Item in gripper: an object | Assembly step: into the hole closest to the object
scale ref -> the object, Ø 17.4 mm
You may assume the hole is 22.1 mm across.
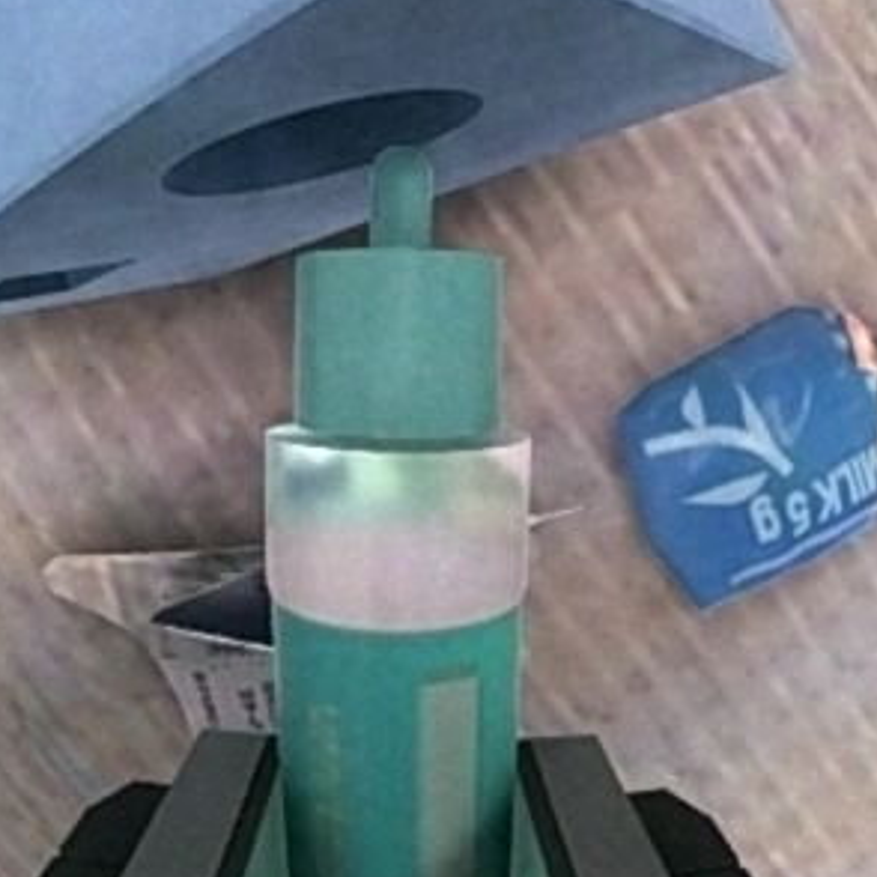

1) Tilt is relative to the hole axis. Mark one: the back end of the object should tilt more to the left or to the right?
right
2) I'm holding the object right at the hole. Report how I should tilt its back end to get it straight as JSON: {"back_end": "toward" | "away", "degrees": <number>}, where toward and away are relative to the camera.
{"back_end": "away", "degrees": 2}
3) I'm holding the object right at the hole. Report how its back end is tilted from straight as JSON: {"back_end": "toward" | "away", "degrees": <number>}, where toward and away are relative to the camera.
{"back_end": "toward", "degrees": 2}
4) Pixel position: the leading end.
(402, 145)
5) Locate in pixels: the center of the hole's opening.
(322, 147)
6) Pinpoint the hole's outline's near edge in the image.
(303, 109)
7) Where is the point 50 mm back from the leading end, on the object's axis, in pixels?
(400, 832)
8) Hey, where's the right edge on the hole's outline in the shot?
(482, 106)
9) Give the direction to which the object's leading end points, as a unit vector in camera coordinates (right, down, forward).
[0.01, -0.99, 0.10]
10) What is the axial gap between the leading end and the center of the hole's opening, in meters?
0.0011 m
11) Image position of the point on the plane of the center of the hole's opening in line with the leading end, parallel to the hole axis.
(397, 129)
